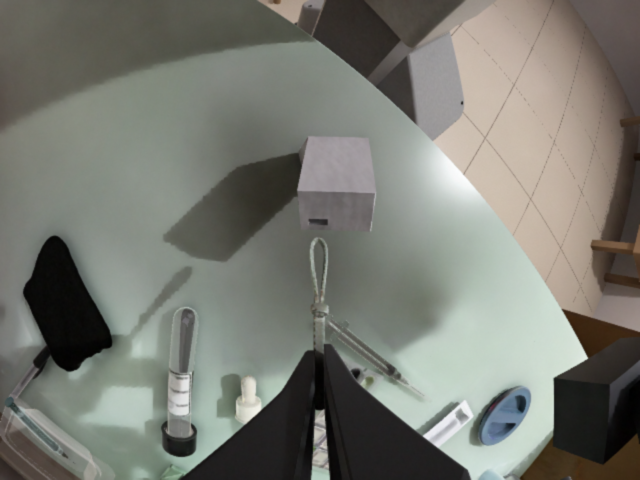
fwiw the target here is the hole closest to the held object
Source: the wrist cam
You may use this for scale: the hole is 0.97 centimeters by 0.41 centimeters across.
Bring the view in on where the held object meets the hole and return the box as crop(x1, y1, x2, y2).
crop(260, 200, 360, 300)
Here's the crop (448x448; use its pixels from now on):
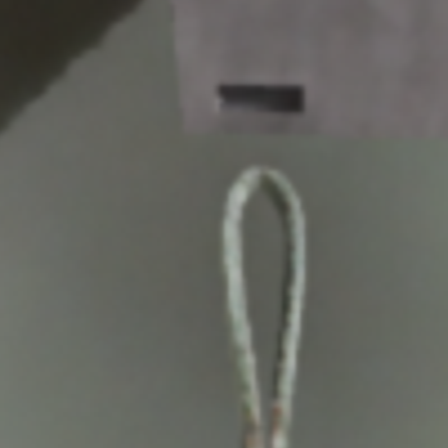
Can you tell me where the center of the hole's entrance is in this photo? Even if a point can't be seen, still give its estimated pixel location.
(260, 98)
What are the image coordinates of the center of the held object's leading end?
(261, 177)
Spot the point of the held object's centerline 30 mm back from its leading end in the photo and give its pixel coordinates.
(263, 400)
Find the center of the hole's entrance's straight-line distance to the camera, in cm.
15.2 cm
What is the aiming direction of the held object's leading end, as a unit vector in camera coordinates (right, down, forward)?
[-0.01, -0.72, 0.69]
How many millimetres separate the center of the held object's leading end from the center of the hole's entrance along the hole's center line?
7.4 mm
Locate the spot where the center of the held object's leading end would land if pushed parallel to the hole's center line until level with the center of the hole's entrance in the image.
(266, 131)
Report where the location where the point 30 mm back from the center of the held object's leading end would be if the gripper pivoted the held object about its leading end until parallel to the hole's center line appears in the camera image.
(241, 400)
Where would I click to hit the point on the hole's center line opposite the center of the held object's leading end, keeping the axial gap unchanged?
(256, 145)
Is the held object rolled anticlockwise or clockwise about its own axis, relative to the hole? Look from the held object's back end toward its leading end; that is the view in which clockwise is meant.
Clockwise
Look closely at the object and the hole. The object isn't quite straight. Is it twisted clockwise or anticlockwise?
clockwise
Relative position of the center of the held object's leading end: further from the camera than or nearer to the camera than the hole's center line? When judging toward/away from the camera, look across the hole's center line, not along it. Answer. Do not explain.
Further
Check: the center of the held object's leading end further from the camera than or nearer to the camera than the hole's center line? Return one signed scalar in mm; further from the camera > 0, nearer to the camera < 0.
5.1
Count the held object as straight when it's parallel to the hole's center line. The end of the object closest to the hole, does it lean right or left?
It leans left.
